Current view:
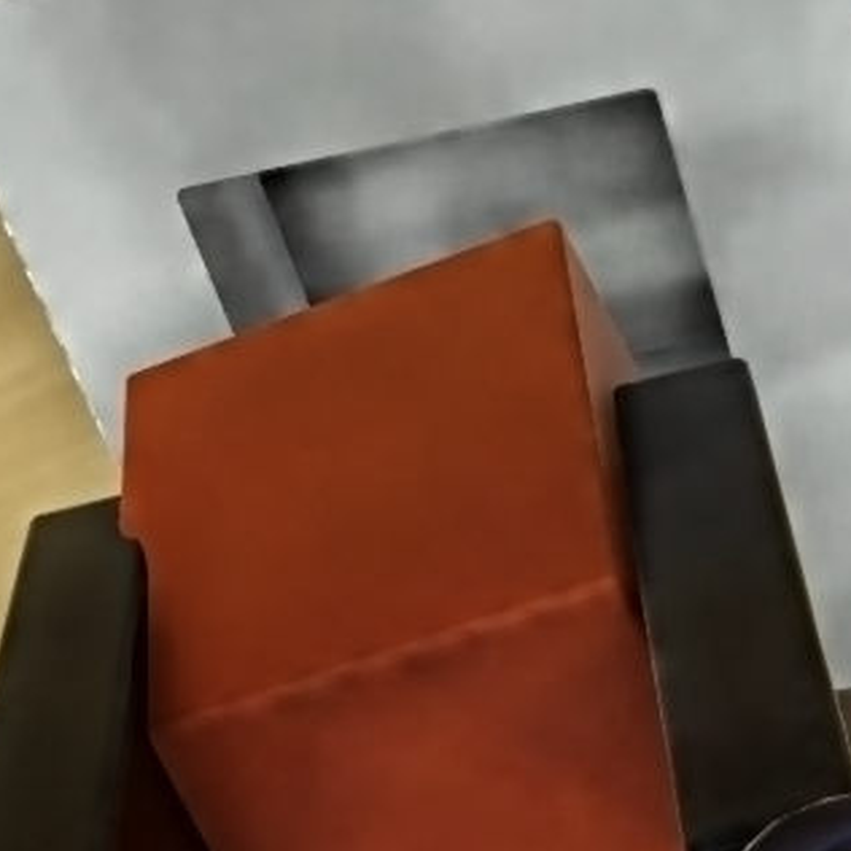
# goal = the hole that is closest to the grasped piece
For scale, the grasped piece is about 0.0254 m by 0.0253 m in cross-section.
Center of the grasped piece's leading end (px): (429, 445)
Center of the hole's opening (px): (478, 337)
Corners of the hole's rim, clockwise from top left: (173, 190), (655, 85), (766, 476), (325, 555)
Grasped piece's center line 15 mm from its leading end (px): (449, 652)
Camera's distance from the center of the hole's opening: 14.7 cm
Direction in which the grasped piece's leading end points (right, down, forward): [-0.06, -0.65, 0.76]
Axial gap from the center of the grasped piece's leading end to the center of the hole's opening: 10 mm
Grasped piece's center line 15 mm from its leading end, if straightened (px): (408, 630)
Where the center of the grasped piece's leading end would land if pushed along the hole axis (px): (442, 338)
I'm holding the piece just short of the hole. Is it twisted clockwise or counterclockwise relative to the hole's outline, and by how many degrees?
Counterclockwise, 7 degrees.
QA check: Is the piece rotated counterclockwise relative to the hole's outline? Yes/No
Yes
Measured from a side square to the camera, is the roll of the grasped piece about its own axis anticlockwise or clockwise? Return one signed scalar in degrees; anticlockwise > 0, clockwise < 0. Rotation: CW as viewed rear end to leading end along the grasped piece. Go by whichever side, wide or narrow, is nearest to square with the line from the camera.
+20
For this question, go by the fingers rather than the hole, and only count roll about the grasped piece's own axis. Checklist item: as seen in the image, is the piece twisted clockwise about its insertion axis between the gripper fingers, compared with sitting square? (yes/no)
No
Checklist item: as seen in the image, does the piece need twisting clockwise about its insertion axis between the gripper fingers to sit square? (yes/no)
Yes
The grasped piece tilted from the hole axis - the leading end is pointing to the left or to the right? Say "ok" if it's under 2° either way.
Left
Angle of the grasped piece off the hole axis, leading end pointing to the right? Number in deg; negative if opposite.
-8
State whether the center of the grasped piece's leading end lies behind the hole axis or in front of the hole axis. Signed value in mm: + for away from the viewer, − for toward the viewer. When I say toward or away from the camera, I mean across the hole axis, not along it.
0
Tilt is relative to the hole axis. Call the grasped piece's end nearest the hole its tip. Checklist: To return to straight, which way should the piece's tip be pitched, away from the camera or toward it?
The tip should be pitched 6° away from the camera.
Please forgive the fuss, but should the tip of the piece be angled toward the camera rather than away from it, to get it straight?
No
